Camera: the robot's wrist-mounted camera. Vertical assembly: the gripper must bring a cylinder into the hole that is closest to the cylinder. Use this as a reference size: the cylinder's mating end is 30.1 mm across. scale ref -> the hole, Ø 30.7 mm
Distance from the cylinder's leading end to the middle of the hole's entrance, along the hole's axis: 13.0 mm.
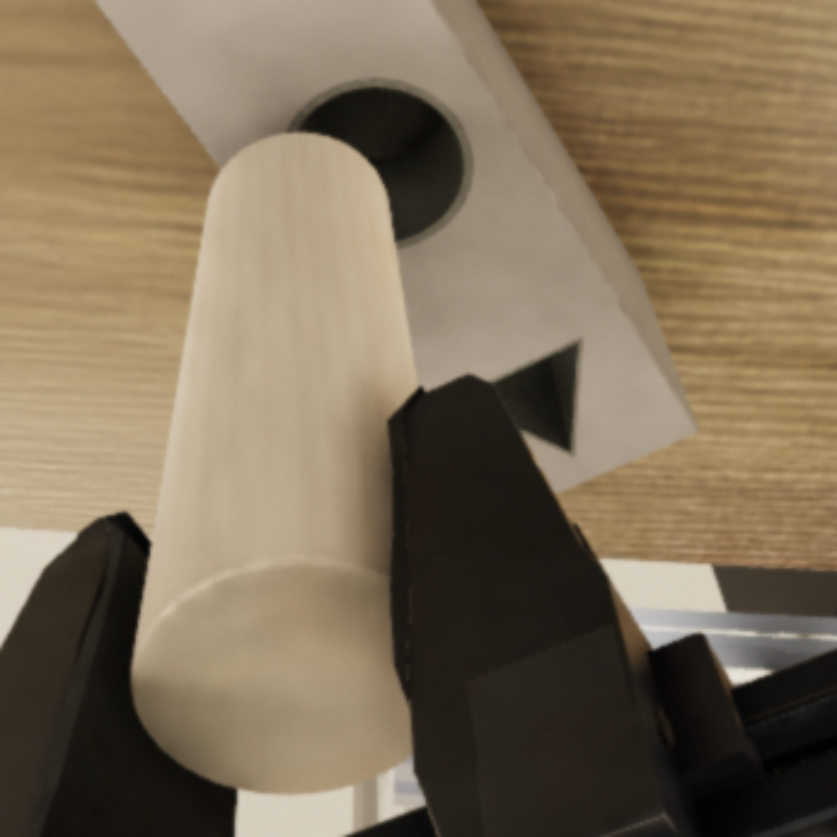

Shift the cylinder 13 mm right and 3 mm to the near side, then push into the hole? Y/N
No. Swing the cylinder's tail end 4° left, pivoting on its leading end. Then make that move, and push it straight in.
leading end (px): (298, 212)
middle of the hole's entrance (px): (376, 167)
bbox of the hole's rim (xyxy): [288, 87, 463, 243]
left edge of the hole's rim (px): (288, 161)
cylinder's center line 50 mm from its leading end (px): (300, 408)
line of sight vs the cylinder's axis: 29°
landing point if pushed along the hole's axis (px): (303, 175)
